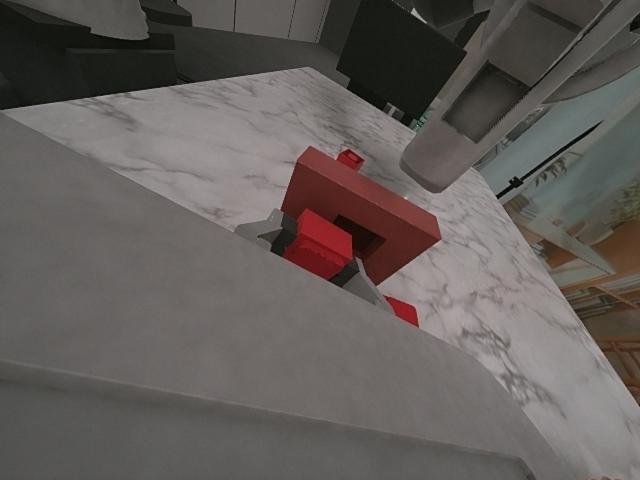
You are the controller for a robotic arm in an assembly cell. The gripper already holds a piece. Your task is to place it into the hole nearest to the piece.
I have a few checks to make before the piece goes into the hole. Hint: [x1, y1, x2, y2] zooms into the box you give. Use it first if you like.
[190, 110, 440, 360]
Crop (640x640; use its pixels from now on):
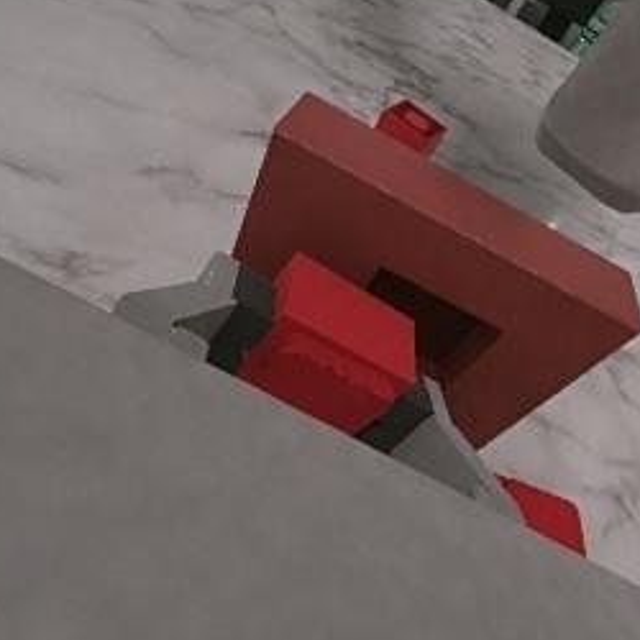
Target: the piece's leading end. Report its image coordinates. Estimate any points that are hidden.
(319, 327)
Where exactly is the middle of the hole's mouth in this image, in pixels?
(408, 341)
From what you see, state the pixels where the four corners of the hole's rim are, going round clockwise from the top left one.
(380, 265), (505, 332), (431, 402), (326, 348)
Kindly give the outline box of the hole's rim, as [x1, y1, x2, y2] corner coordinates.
[326, 265, 505, 402]
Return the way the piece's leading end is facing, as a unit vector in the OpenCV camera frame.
[0.09, -0.71, 0.70]
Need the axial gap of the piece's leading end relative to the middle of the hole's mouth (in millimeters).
6 mm
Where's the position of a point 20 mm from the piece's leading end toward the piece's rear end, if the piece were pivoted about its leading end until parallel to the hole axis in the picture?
(292, 389)
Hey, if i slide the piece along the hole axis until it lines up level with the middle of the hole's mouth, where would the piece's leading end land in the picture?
(326, 310)
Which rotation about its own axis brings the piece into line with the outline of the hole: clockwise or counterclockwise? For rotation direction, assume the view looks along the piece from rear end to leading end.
Counterclockwise
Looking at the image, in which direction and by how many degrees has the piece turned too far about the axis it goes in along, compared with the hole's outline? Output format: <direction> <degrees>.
clockwise 11
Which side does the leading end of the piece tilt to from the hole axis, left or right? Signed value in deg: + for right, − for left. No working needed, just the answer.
-10
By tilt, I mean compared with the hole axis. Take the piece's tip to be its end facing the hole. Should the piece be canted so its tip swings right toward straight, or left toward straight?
Right
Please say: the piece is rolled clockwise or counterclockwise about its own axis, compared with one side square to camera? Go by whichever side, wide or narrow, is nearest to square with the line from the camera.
Clockwise
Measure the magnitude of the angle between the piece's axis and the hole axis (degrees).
10°
